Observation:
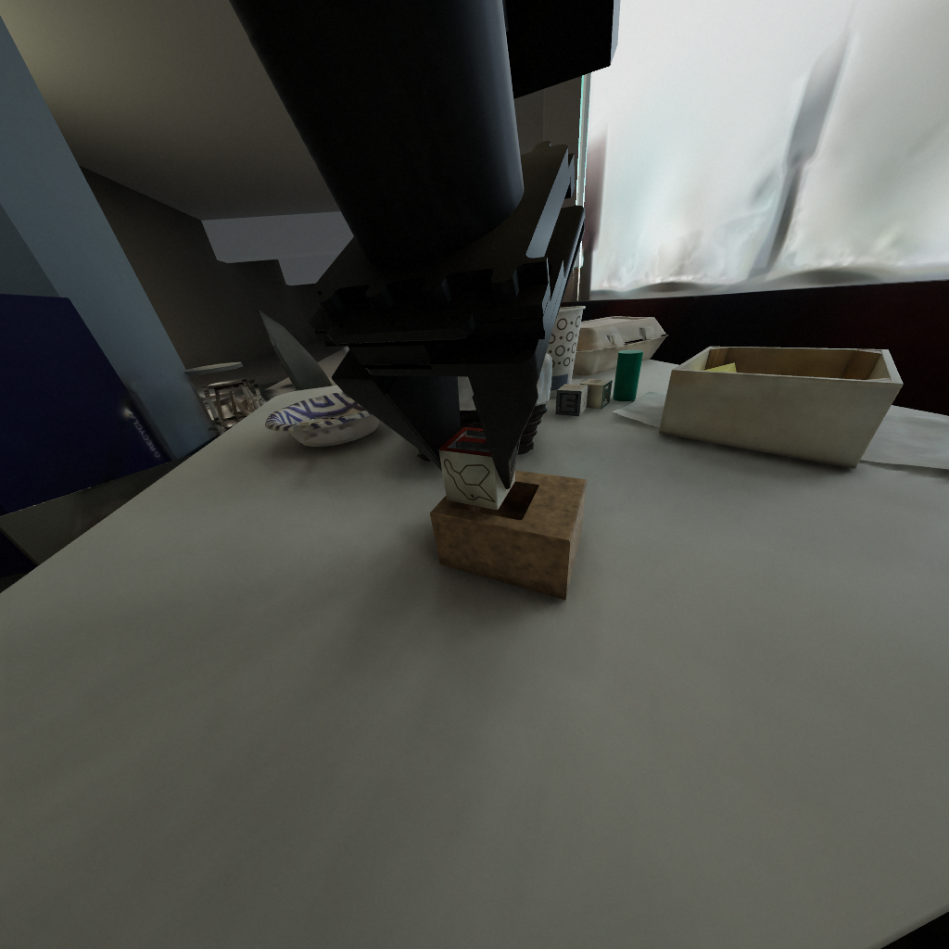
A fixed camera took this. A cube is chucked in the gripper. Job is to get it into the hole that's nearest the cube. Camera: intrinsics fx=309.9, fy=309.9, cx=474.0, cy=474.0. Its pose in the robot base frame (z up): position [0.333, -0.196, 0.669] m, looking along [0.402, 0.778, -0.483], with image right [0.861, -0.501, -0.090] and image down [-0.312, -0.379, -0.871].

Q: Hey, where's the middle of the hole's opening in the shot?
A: (500, 496)

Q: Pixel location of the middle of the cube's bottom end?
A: (482, 490)

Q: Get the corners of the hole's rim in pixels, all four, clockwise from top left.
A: (483, 476), (539, 484), (522, 520), (458, 508)

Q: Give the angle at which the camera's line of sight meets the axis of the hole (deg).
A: 56.8

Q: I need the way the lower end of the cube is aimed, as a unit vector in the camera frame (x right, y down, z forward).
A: [0.09, 0.86, 0.51]

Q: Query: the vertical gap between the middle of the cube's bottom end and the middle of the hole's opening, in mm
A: 3

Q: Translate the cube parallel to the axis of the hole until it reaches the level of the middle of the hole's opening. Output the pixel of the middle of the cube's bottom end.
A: (482, 494)

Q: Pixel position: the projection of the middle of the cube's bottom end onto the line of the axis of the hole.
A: (500, 491)

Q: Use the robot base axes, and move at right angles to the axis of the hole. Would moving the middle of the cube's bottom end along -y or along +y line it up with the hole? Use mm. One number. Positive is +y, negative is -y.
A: -7

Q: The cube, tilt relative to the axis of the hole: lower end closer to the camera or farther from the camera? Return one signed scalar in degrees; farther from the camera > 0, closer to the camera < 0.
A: 1.6

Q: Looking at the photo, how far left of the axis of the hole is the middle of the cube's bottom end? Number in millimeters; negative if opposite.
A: 10

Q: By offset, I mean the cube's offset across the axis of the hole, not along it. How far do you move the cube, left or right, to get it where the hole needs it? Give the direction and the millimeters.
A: 10 mm right

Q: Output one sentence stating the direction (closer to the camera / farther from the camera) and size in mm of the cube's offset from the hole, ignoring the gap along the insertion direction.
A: The cube is 3 mm farther from the camera.

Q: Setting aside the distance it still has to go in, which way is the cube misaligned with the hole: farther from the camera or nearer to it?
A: Farther

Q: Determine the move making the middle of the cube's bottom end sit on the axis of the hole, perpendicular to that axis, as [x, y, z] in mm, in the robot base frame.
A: [7.3, -7.4, 0.0]

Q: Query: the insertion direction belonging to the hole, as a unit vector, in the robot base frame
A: [0.00, 0.00, -1.00]

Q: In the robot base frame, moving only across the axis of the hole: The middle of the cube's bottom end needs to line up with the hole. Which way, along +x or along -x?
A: +x

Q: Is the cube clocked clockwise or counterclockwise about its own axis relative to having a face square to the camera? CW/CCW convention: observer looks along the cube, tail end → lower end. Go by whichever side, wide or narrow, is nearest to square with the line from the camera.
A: Clockwise

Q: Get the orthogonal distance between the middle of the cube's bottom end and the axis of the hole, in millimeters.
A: 10
